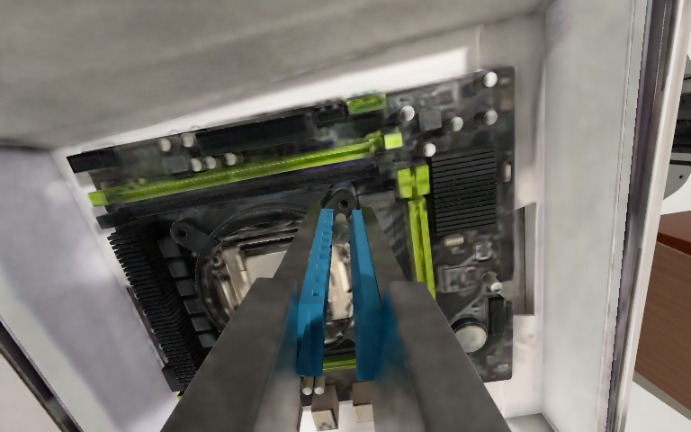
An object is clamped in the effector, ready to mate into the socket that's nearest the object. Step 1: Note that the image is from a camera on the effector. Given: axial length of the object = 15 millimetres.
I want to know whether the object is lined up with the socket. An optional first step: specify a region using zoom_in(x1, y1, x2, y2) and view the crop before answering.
zoom_in(290, 170, 390, 270)
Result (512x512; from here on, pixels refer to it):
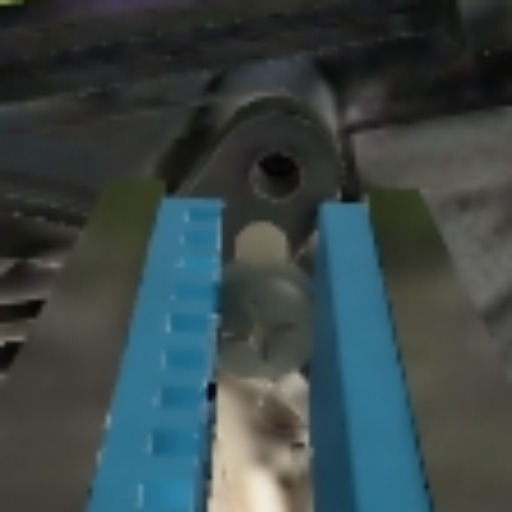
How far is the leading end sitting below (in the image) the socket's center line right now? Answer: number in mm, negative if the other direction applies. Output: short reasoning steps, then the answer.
Leading end at [261, 244], socket at [277, 176]
Gap along the axis ≈ 18.8 mm
Pushed straight in, it lands at [266, 181]
Its miss has a component of 5.4 px toward the bottom of the picture
Scale that way ≈ 10.75 px/mm
Offset = 5.4 / 10.75 = 0.5 mm
=> 0.5
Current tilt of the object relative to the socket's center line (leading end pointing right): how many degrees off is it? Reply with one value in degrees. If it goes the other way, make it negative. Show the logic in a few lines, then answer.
Leading end at [261, 244]
10 mm back along its center line: [260, 298]
If it were straight, that would be at [258, 288]
The difference has a component of 1.5 px right
At about 14.46 px/mm, that's 1.5 / 14.46 = 0.1 mm
Its rear end leans asin(0.1 / 10) = 1° that way, so its leading end points left
=> -1
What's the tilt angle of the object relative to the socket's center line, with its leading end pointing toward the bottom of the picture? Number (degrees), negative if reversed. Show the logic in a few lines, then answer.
Leading end at [261, 244]
10 mm back along its center line: [260, 298]
If it were straight, that would be at [258, 288]
The difference has a component of 9.9 px toward the bottom of the picture
At about 13.62 px/mm, that's 9.9 / 13.62 = 0.7 mm
Its rear end leans asin(0.7 / 10) = 4° that way, so its leading end points toward the top of the picture
=> -4
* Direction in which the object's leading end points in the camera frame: [-0.01, -0.37, 0.93]
